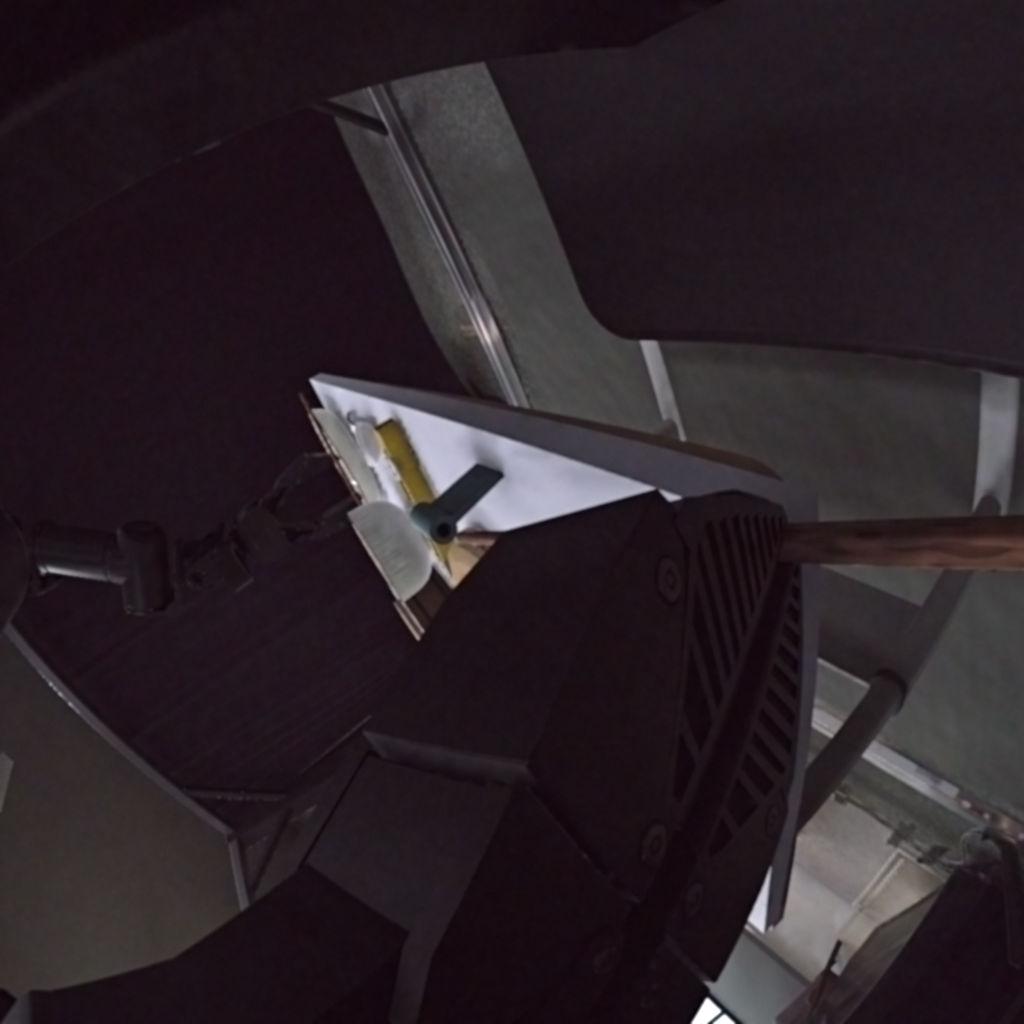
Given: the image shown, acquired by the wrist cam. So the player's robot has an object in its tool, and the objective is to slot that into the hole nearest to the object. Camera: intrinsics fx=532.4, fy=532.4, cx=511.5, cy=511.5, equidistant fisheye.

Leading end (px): (460, 536)
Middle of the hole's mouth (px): (443, 530)
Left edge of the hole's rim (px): (436, 531)
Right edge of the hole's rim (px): (451, 529)
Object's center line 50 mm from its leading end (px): (518, 538)
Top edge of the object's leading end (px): (459, 530)
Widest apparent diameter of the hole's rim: 17 px
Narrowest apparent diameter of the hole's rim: 15 px
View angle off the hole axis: 25°
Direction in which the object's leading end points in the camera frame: [-0.48, 0.03, 0.88]
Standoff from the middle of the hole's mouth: 30.4 mm
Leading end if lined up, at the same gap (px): (468, 548)
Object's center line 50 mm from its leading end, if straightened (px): (515, 575)
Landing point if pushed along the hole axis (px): (436, 519)
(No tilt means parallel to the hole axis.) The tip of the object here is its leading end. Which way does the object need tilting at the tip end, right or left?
Right
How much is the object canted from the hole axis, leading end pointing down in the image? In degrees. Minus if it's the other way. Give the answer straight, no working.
15
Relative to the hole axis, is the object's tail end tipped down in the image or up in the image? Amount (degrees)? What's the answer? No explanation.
Up, 15°
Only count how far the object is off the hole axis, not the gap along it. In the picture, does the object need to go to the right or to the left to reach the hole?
It needs to go to the right.
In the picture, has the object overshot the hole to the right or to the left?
It has overshot to the left.
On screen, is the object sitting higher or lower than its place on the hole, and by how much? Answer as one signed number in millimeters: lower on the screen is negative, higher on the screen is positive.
+5.7 mm
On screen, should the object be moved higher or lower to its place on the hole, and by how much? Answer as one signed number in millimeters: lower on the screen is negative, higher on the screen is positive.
-5.7 mm
